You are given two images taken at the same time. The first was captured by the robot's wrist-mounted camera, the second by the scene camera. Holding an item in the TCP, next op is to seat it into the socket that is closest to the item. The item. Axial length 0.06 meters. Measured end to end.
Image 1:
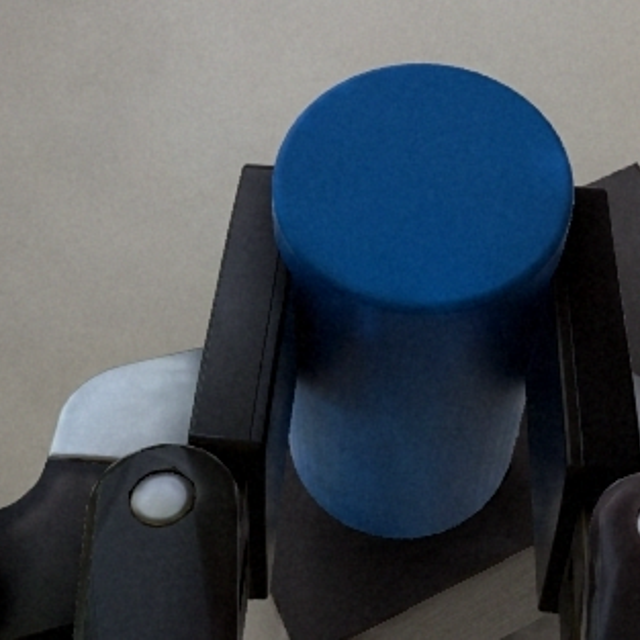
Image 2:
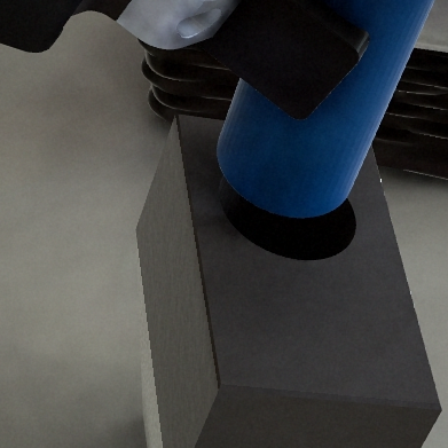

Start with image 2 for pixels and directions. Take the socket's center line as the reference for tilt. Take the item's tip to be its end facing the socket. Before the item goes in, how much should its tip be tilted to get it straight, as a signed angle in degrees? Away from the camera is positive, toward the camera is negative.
-4°

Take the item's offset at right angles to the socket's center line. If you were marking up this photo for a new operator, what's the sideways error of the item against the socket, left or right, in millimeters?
Left, 3.9 mm

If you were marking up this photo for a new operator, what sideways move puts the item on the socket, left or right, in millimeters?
Right, 3.9 mm
